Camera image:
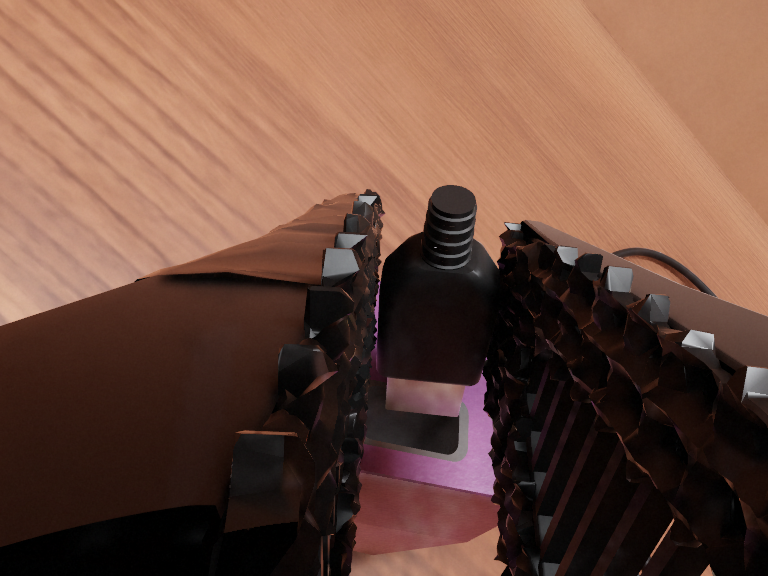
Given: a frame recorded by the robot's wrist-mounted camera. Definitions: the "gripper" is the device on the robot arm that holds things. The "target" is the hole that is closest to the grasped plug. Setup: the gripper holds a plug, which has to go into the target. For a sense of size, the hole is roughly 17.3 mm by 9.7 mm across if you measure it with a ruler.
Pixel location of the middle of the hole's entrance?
x=411, y=419
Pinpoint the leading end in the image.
x=422, y=401
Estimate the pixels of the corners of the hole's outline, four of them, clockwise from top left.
x=365, y=383, x=459, y=403, x=458, y=457, x=358, y=436
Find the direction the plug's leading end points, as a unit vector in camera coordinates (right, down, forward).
[-0.03, 0.67, 0.75]
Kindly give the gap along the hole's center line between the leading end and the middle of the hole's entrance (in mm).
4.7 mm
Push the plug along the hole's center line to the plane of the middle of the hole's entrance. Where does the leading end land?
x=413, y=411
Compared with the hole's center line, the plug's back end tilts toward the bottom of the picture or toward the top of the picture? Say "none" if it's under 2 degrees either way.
up
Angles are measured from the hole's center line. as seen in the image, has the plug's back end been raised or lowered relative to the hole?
it's been raised.
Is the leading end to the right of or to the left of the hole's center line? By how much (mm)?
right, 0.5 mm
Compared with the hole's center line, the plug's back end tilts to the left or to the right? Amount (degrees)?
left, 13 degrees
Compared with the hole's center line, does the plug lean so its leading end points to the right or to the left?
right
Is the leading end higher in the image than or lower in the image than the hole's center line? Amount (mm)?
higher, 1.5 mm
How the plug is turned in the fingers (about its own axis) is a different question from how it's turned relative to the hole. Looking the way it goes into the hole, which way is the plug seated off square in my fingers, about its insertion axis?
Clockwise
